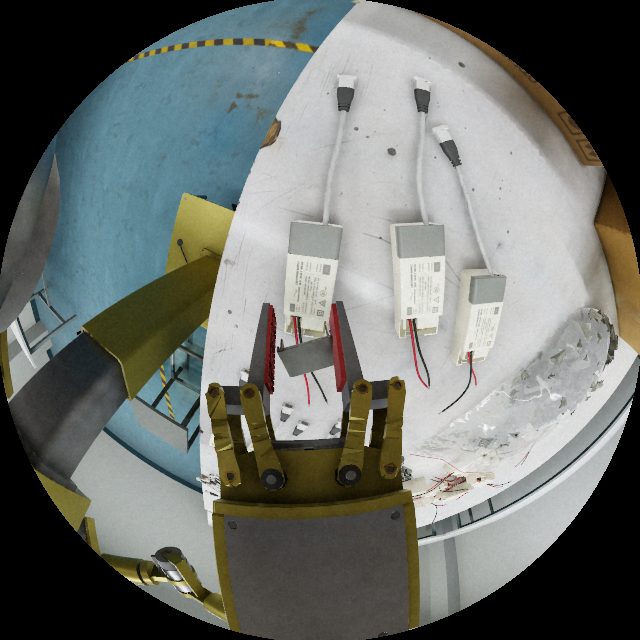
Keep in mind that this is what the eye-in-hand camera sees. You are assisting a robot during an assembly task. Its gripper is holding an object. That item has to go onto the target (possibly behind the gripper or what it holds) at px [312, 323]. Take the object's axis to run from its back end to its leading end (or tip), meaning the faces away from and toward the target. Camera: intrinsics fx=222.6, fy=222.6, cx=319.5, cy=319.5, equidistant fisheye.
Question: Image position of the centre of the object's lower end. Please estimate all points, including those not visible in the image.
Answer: (307, 343)
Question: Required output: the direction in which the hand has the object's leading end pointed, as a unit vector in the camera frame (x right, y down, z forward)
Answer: [-0.08, -0.45, 0.89]
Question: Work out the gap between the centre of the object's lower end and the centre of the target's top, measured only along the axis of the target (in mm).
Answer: 31 mm
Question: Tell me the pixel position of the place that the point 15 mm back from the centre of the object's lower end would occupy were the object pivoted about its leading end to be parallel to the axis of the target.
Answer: (304, 355)
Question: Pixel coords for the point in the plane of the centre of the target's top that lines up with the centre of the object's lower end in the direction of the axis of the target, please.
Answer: (312, 323)
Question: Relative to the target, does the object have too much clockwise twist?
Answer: No.
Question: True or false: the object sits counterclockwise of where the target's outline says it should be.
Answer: True.
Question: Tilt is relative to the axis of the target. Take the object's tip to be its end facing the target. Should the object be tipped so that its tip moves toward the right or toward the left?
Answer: Its tip should move toward the right.
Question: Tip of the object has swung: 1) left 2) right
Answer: 1
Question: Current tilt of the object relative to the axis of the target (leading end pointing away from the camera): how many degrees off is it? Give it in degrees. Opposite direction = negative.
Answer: 4
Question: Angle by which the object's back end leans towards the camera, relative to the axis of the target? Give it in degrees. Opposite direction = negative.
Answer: 4
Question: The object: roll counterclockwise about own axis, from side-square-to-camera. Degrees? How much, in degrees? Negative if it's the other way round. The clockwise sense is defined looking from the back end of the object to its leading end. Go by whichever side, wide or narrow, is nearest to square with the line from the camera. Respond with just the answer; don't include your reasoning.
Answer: 16
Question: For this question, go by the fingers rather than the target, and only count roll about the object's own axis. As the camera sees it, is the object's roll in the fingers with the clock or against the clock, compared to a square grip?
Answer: against the clock
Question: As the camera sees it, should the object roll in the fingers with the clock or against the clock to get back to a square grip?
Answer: with the clock
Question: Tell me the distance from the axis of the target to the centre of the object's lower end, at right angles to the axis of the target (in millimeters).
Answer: 0 mm
